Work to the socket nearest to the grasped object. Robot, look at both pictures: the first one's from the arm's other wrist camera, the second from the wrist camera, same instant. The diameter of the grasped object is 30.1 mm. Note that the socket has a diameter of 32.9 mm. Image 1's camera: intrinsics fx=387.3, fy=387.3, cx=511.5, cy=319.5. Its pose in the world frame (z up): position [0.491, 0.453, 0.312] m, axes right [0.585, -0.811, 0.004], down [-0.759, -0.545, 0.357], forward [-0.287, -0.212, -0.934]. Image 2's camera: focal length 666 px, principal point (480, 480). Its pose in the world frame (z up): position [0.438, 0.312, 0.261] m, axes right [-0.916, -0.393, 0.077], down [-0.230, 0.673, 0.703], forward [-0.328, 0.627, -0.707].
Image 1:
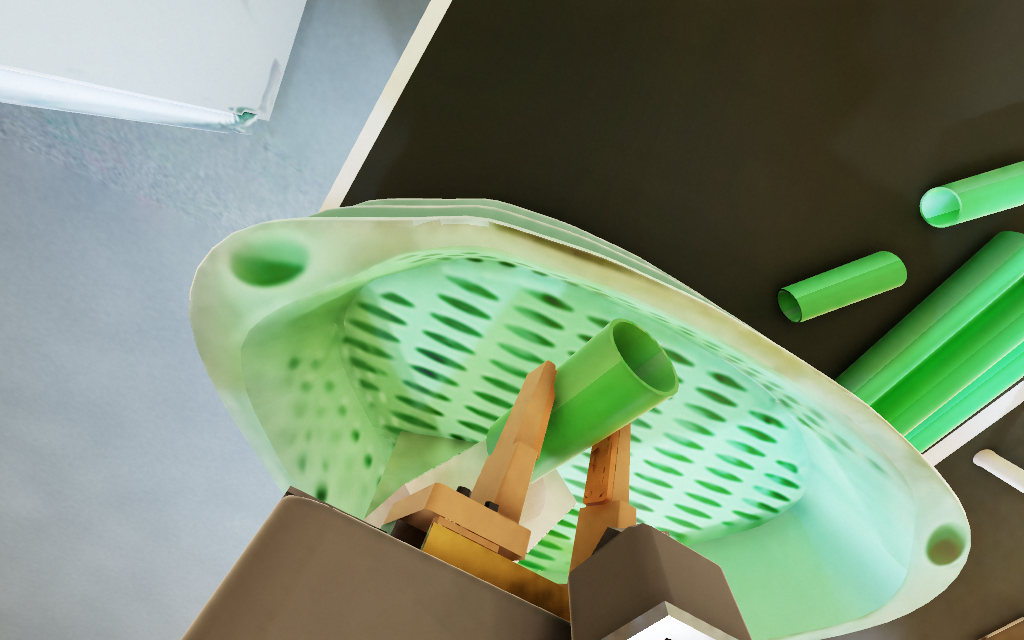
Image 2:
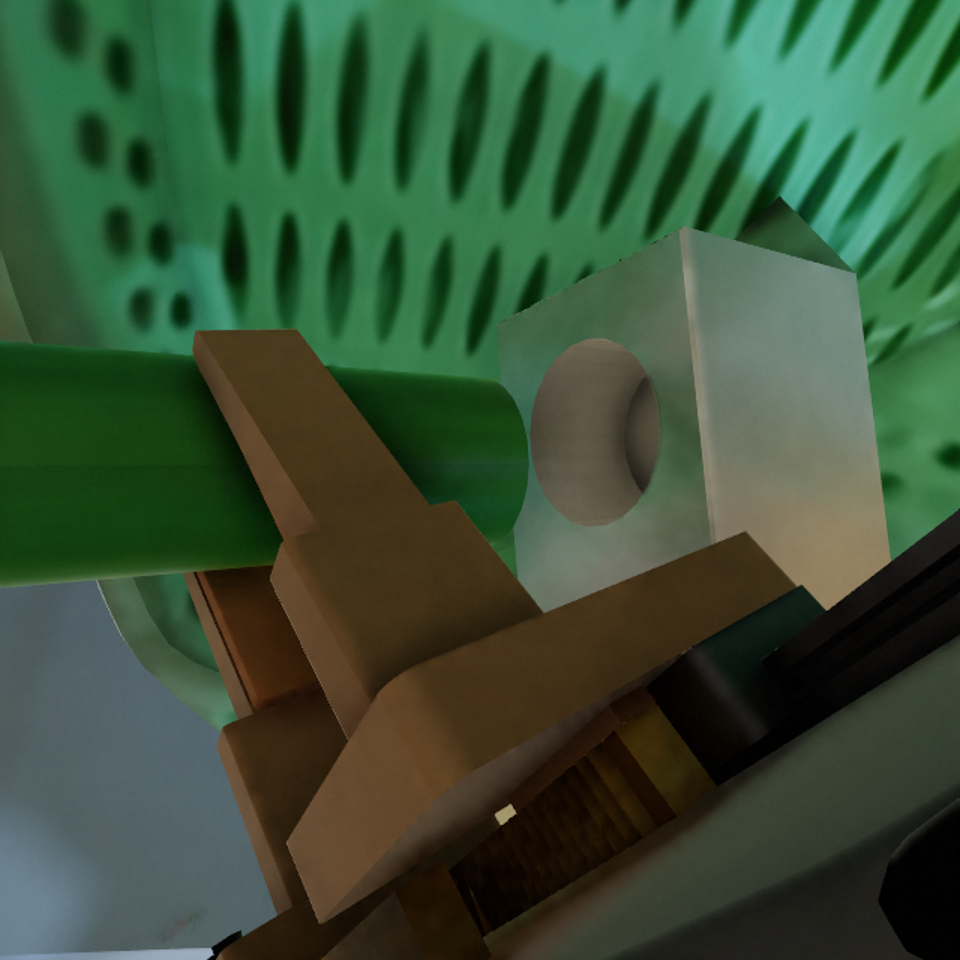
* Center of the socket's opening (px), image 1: (517, 484)
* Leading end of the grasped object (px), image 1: (515, 450)
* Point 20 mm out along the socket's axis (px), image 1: (542, 468)
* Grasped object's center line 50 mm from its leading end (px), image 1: (591, 393)
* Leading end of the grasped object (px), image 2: (478, 462)
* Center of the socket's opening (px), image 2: (587, 433)
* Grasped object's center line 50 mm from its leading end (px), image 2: (175, 463)
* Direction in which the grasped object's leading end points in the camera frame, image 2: [0.84, -0.02, 0.54]
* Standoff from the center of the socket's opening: 15.2 mm
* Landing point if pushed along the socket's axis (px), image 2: (544, 461)
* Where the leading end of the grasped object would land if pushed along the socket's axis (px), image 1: (497, 462)
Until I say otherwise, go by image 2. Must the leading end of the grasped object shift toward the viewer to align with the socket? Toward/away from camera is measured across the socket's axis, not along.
Yes
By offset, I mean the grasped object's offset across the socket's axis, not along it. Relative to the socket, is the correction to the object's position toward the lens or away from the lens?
Toward the lens
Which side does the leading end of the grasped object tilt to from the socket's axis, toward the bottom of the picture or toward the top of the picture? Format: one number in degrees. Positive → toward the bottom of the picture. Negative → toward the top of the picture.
0.6
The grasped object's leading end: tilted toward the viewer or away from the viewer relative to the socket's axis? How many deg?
Toward, 1.1 deg
